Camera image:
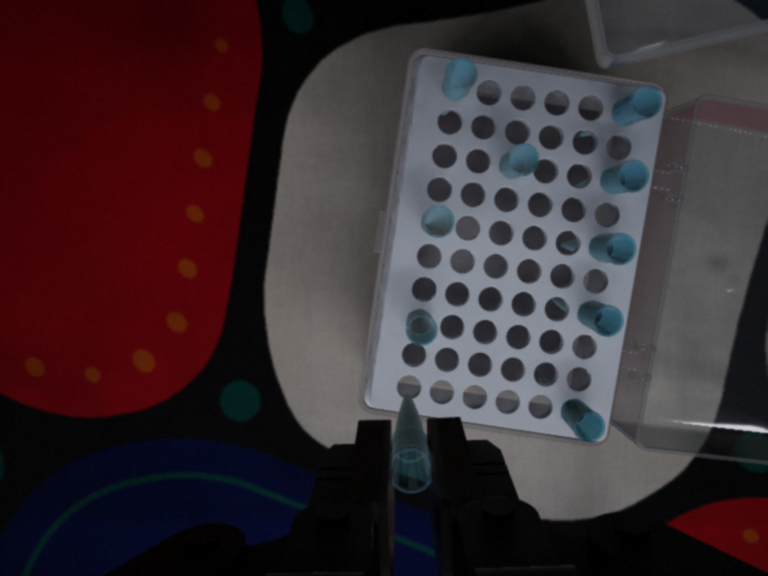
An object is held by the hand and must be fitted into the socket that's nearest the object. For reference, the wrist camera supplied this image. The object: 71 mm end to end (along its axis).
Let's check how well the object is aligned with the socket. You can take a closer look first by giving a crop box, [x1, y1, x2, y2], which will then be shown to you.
[350, 340, 450, 440]
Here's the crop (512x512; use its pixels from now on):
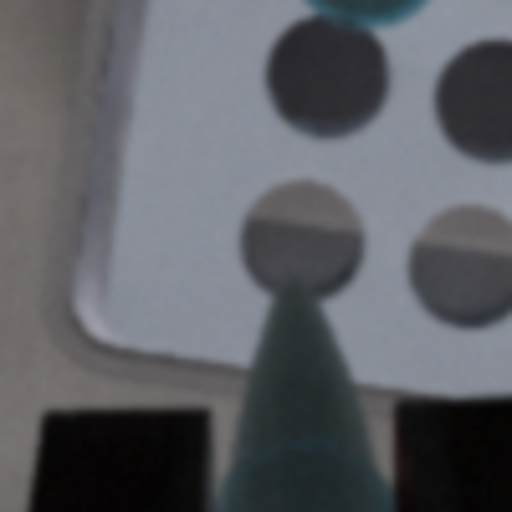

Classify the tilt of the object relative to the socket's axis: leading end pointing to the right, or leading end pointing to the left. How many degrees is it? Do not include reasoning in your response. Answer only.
1 degree right

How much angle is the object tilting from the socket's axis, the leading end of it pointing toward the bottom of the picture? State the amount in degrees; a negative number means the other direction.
1

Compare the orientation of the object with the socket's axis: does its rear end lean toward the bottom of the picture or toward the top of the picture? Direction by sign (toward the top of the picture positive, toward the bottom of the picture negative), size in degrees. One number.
1

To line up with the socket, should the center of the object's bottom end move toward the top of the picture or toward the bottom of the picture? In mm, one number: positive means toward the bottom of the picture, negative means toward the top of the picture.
2

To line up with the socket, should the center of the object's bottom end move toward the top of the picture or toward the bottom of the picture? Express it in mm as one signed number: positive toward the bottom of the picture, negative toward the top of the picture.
2

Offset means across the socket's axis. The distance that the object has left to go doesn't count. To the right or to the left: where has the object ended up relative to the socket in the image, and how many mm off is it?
To the left, 1 mm

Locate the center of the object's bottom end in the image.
[294, 287]

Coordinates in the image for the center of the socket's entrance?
[303, 240]

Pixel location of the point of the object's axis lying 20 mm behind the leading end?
[298, 366]

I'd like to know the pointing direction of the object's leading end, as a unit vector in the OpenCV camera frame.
[0.02, -0.06, 1.00]

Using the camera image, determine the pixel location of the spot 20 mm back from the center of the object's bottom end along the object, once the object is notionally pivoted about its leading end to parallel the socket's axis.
[303, 373]

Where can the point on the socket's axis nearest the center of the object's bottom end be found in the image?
[312, 316]

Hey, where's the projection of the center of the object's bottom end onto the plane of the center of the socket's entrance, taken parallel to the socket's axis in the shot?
[285, 213]
